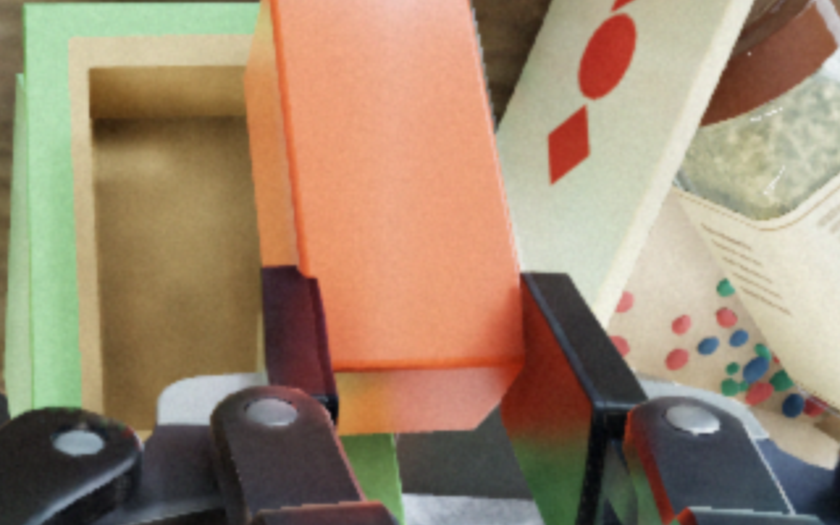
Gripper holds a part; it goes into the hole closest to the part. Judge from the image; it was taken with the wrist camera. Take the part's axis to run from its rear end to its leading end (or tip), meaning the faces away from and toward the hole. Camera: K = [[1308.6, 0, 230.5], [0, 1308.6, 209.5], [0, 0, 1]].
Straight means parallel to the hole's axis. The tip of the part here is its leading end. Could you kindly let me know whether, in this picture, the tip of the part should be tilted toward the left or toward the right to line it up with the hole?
The tip should be tilted toward the right.
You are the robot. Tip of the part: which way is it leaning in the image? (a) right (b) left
b
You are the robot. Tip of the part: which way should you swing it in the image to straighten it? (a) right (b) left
a
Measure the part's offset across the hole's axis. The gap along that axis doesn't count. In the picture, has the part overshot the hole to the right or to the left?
It has overshot to the right.
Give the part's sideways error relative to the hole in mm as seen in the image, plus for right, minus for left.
+23.1 mm
